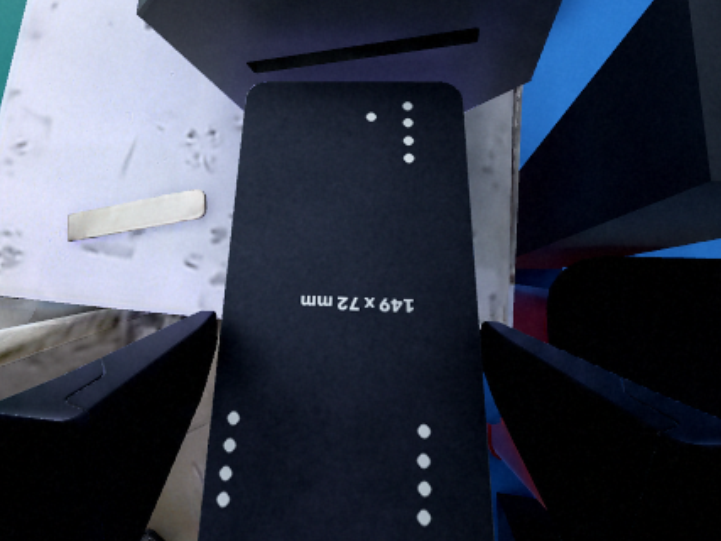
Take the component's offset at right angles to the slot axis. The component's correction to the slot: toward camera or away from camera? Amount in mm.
Toward camera, 3 mm.
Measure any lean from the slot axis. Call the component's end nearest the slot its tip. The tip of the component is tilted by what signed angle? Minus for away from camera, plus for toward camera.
-7°
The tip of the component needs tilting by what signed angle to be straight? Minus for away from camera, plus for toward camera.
+7°
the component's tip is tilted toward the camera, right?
no
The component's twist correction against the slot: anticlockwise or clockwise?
The twist correction is anticlockwise.
